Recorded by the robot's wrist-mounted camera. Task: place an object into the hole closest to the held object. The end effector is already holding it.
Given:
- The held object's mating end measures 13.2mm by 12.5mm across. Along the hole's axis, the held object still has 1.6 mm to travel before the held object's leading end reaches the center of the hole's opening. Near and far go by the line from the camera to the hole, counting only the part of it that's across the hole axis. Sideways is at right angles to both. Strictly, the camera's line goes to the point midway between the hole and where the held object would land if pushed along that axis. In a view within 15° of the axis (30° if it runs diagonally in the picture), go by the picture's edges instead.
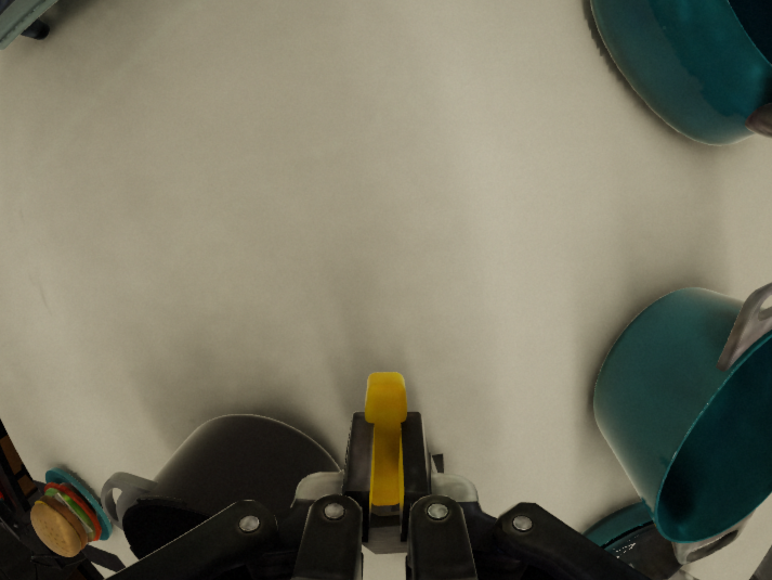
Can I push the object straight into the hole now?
Not yet. Swing the object's tail end 22.5° left and 10.0° toward the camera, pivoting on its leading end. Roll it 3.8° clockwise, as seen from its tail end. Move the object 3.1 mm right. Then push it straight in.
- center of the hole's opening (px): (392,493)
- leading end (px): (384,497)
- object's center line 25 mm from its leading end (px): (385,450)
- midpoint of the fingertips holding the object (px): (385,435)
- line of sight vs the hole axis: 24.9°
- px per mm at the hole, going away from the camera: 2.3
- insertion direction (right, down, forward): [0.30, 0.75, 0.59]
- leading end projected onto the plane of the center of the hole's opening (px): (385,499)
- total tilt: 24.5°
